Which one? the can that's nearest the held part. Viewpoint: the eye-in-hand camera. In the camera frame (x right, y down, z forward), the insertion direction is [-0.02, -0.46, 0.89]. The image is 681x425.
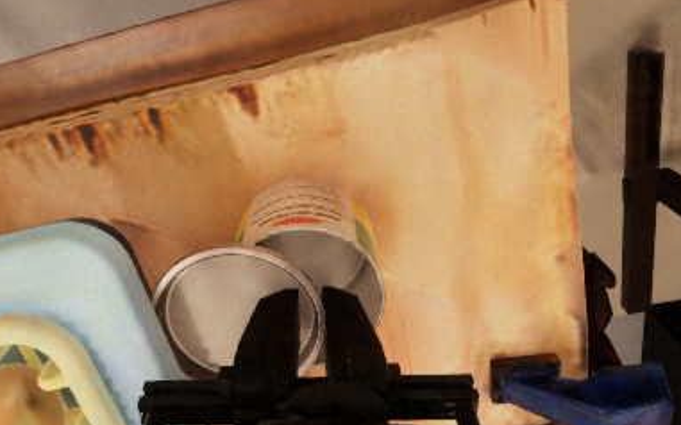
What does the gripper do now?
Move the held part 22.6 mm to the right and 5.6 mm toward the viewer. Then guide it straight in.
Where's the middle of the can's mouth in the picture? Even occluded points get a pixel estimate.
[304, 301]
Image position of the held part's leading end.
[240, 313]
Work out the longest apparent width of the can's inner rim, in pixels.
156
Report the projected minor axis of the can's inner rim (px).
135
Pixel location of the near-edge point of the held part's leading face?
[246, 245]
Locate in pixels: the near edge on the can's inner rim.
[314, 230]
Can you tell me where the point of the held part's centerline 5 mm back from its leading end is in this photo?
[239, 320]
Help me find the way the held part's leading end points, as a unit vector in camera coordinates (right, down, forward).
[-0.02, -0.44, 0.90]
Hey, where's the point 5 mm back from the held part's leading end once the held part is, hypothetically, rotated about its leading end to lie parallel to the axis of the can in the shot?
[239, 321]
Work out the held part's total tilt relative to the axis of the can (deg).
1
